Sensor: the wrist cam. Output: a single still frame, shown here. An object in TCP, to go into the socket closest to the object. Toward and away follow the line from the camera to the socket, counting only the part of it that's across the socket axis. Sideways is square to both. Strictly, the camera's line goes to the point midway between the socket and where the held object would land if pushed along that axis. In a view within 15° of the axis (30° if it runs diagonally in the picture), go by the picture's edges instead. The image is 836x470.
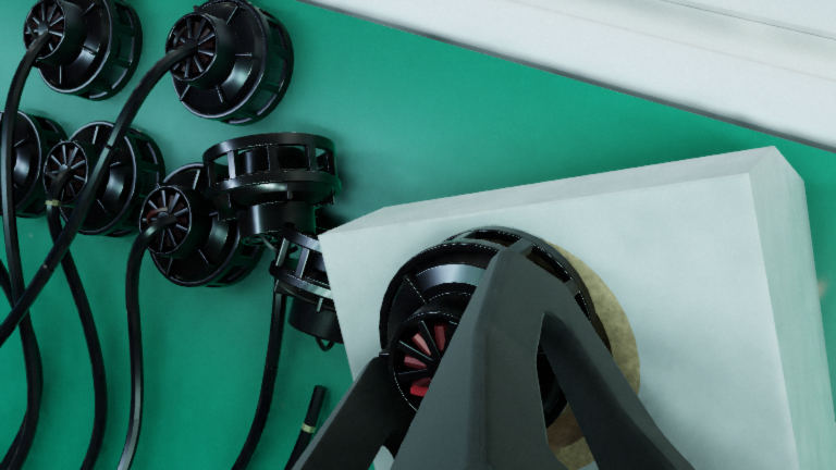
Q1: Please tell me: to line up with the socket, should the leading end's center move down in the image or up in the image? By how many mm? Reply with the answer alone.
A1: 6.3 mm down

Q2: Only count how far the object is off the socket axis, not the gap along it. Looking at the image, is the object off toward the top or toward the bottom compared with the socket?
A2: It's off toward the top of the image.

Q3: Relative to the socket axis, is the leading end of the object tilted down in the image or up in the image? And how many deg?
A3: 1° up
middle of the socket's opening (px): (512, 356)
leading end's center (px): (501, 321)
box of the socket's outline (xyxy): [420, 256, 613, 453]
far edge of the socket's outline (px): (447, 410)

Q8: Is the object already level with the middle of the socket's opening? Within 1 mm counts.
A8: yes
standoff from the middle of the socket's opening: 0.7 mm
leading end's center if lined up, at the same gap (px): (510, 358)
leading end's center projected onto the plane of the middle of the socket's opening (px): (503, 320)
